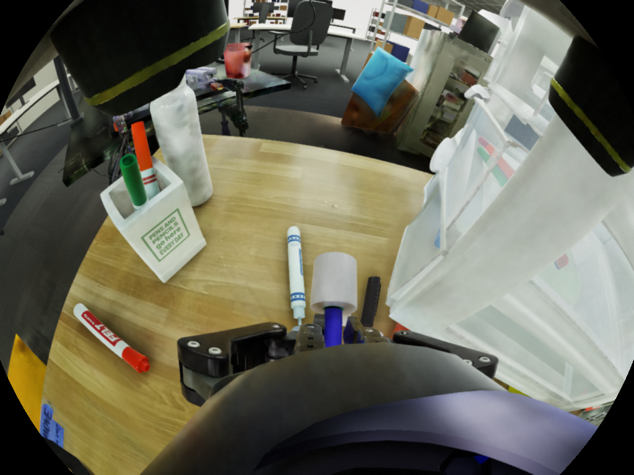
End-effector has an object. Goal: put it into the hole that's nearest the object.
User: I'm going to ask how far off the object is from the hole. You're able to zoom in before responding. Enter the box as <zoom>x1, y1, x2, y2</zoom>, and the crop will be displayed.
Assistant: <zoom>280, 300, 380, 400</zoom>
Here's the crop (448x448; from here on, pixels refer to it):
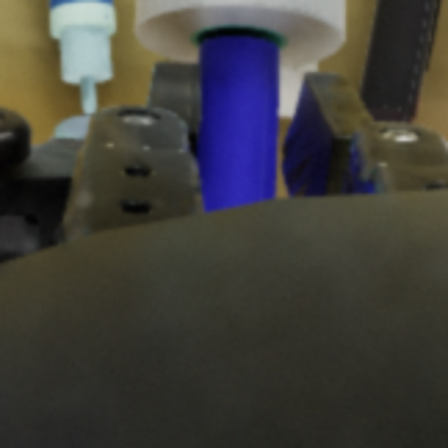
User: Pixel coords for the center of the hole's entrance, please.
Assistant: [239, 41]
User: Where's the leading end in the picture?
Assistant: [239, 48]
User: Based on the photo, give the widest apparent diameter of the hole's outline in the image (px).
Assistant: 86 px
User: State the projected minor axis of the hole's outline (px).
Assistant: 26 px
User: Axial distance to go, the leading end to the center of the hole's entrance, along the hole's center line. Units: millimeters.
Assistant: 2.4 mm
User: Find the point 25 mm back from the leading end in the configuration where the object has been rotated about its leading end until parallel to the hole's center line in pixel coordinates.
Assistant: [232, 193]
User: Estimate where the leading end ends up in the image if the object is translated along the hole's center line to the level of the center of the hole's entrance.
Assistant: [240, 34]
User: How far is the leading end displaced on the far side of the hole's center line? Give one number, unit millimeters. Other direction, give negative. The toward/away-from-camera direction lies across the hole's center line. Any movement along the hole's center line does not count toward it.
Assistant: -3.4
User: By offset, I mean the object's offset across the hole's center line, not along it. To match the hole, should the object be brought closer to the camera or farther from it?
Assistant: Farther
